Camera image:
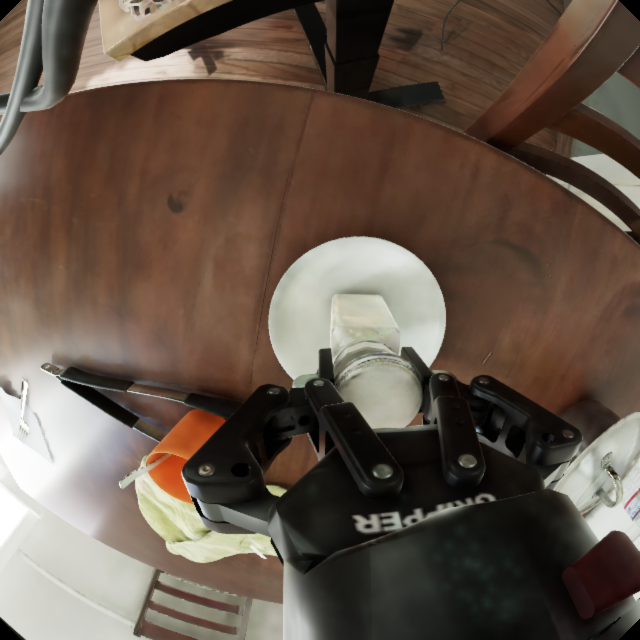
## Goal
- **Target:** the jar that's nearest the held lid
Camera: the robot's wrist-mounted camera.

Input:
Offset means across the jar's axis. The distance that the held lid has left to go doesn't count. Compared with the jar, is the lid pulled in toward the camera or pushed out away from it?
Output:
Pulled in
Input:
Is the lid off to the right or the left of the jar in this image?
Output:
The right
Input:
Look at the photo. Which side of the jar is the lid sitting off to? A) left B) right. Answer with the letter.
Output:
B
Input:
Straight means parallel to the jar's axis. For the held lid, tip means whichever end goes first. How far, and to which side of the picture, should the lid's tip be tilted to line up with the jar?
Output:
3.3° to the right
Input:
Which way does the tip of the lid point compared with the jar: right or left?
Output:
Left
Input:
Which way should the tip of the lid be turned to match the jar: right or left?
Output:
Right
